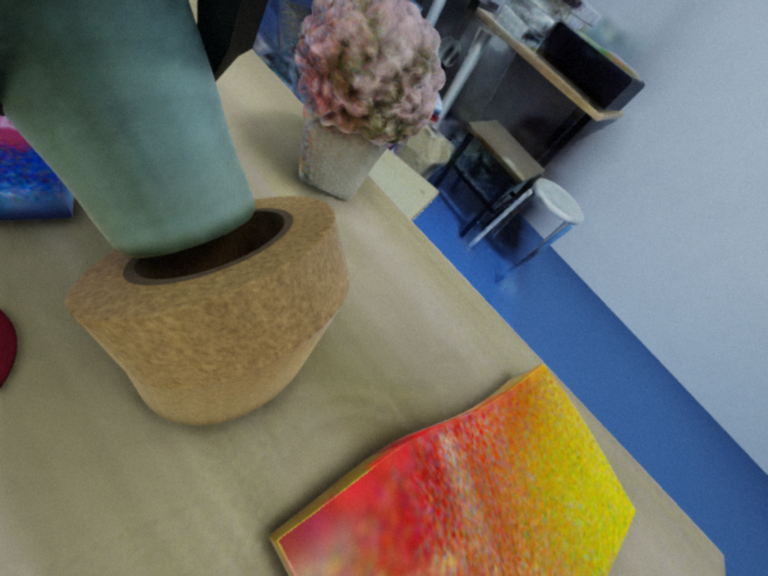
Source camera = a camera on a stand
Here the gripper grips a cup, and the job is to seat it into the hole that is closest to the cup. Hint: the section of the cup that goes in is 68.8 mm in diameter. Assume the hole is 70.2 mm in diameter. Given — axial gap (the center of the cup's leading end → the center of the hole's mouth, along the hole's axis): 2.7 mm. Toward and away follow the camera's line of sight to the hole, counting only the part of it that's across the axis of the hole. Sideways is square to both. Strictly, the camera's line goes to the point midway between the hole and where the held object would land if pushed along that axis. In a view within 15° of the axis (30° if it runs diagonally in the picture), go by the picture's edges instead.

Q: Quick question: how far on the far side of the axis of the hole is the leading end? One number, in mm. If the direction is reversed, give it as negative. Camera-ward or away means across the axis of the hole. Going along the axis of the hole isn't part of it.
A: 16
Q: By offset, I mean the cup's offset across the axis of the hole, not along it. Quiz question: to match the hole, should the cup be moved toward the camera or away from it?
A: Toward it
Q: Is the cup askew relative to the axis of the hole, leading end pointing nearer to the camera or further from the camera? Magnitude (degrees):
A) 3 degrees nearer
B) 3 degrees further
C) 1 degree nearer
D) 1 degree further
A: A
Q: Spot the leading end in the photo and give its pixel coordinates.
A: (195,230)
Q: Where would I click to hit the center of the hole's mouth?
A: (214,239)
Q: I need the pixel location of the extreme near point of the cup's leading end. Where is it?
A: (201,245)
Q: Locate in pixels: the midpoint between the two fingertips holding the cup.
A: (118,102)
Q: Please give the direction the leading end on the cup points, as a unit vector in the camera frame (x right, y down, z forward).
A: [0.18, 0.83, 0.52]
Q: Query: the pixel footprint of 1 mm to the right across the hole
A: 2.2
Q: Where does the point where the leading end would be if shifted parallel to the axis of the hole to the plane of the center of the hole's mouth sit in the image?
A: (197,235)
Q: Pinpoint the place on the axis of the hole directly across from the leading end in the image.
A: (211,234)
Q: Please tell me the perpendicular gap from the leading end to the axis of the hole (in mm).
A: 17 mm
